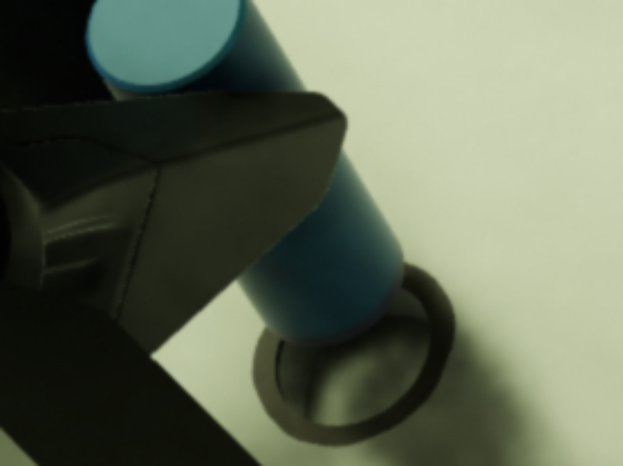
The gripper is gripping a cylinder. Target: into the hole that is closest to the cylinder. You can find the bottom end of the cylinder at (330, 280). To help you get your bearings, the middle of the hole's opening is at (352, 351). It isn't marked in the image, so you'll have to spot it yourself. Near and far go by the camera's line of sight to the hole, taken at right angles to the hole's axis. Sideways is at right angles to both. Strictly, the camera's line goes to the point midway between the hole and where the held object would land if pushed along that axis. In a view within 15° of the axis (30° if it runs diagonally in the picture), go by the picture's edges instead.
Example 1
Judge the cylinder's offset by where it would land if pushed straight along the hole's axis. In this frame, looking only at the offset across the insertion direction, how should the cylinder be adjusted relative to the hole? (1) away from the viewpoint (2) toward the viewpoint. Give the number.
2
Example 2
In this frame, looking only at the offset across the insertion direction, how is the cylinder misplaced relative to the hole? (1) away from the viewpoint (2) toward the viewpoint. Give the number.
1
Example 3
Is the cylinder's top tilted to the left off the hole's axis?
No
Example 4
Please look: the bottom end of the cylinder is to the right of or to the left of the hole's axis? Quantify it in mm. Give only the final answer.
2.8 mm right
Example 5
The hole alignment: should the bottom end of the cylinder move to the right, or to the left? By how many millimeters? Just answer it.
2.8 mm left
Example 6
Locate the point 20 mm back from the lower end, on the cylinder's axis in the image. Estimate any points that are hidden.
(265, 177)
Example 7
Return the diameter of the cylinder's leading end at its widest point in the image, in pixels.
158
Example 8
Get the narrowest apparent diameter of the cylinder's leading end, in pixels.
126
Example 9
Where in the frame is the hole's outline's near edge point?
(394, 404)
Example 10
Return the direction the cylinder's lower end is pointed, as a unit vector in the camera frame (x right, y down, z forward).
[0.29, 0.46, 0.84]
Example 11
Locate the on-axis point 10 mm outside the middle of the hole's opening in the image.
(314, 304)
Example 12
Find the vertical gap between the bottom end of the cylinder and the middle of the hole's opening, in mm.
7.1
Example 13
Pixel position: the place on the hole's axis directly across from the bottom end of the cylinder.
(325, 317)
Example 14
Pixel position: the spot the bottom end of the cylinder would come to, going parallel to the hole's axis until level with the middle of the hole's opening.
(357, 314)
